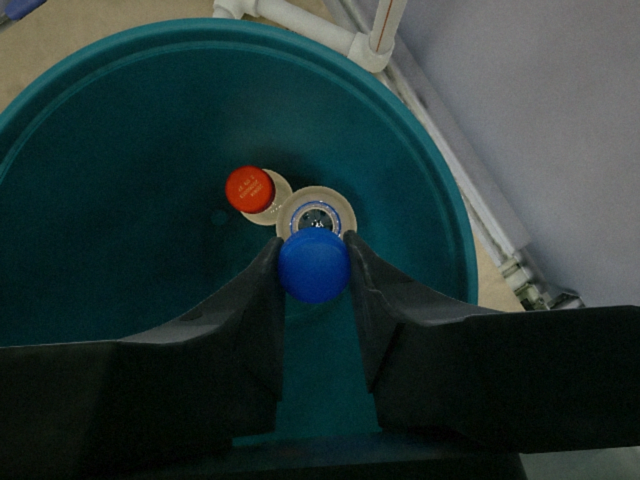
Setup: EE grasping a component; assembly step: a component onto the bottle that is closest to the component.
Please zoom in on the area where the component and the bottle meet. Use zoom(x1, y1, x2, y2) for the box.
zoom(220, 150, 400, 330)
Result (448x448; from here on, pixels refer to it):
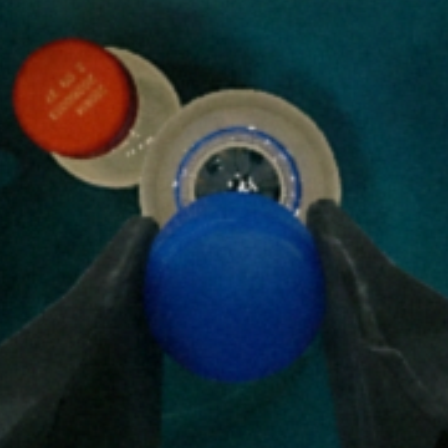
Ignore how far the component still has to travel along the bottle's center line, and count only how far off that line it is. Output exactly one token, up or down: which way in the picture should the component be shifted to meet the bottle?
up
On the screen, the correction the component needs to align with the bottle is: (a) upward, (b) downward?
(a) upward
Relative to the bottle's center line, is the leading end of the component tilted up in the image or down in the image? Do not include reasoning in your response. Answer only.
up
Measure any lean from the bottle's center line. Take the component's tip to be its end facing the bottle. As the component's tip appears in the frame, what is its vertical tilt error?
Tip tilted up
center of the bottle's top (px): [236, 189]
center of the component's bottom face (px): [234, 275]
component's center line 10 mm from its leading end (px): [235, 296]
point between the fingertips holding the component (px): [230, 199]
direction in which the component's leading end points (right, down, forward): [-0.04, -0.27, 0.96]
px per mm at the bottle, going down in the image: 4.4
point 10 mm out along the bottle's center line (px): [236, 189]
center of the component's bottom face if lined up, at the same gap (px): [233, 188]
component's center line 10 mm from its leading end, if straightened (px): [233, 282]
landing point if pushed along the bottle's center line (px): [237, 257]
